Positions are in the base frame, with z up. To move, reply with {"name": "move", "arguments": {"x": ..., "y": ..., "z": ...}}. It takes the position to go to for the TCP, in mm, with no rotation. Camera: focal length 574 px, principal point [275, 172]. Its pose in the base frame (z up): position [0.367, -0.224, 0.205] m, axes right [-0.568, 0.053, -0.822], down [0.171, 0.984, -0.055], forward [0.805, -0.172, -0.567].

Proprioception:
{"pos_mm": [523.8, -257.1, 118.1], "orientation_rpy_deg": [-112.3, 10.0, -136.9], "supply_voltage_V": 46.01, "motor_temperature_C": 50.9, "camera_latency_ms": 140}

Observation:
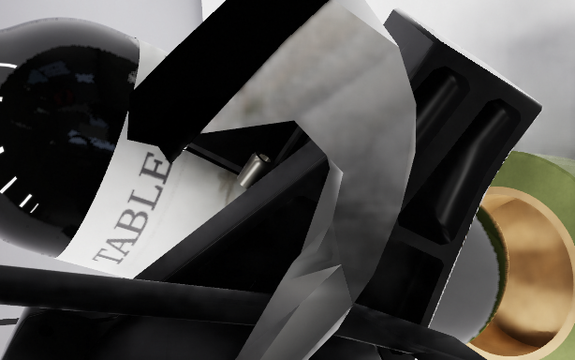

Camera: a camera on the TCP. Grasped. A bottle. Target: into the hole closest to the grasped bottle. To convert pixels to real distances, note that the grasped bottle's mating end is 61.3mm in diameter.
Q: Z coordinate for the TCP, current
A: 118.1
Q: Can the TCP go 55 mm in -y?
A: {"name": "move", "arguments": {"x": 523.8, "y": -312.1, "z": 118.1}}
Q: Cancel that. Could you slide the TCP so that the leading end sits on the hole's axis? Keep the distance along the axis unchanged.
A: {"name": "move", "arguments": {"x": 521.0, "y": -256.2, "z": 118.1}}
